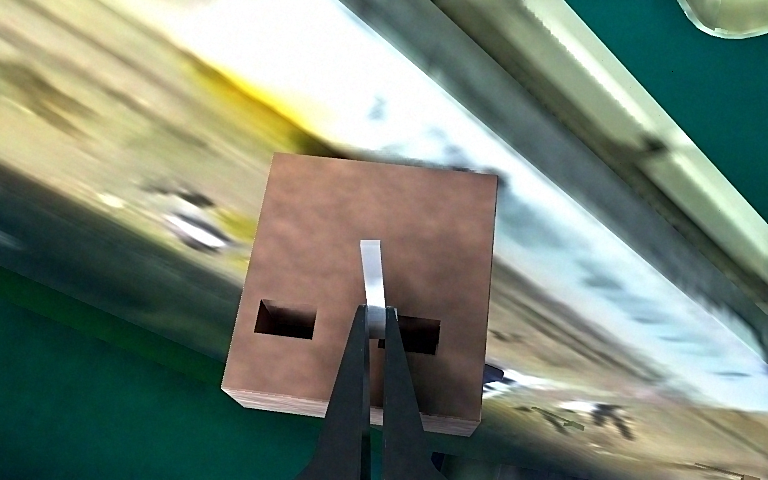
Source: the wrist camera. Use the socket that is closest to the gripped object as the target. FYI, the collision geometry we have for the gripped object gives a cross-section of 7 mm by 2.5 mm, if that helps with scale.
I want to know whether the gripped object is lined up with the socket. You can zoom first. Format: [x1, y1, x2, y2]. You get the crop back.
[250, 220, 490, 460]
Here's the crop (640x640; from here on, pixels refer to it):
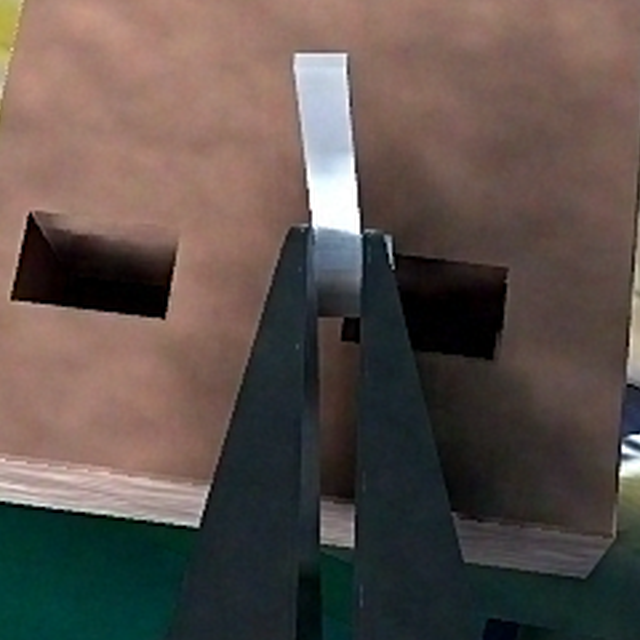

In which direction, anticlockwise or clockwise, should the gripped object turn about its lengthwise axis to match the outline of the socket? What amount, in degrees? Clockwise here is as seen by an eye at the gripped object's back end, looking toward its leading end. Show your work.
Across its leading end, its midline runs from [293, 301] to [393, 301]
Matched to the socket, that would run from [293, 296] to [393, 306]
So it's rolled about 6° anticlockwise
So: 6° clockwise

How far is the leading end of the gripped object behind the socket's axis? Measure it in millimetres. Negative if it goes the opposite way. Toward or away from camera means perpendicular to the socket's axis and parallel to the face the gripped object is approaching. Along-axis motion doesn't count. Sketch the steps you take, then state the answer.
Leading end at [343, 301], socket at [425, 303]
Gap along the axis ≈ 3.5 mm
Pushed straight in, it lands at [344, 314]
Its miss has a component of 9.1 px toward the viewer
Scale that way ≈ 13.62 px/mm
Offset = 9.1 / 13.62 = 0.7 mm
So: -0.7

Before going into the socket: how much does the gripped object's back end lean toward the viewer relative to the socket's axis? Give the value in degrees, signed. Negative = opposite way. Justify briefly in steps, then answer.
Leading end at [343, 301]
20 mm back along its center line: [327, 146]
If it were straight, that would be at [334, 210]
The difference has a component of 66.6 px away from the viewer
At about 15.73 px/mm, that's 66.6 / 15.73 = 4.2 mm
Its back end leans asin(4.2 / 20) = 12° that way, so its leading end points toward the viewer
So: -12

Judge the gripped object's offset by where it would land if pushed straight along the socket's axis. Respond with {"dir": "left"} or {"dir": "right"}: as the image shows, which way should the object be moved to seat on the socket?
{"dir": "right"}

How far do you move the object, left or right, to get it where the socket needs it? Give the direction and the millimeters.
5.8 mm right
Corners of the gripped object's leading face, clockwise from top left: [294, 285], [393, 285], [393, 317], [292, 317]
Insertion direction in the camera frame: [0.02, 0.40, 0.92]
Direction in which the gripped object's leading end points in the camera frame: [0.04, 0.58, 0.81]
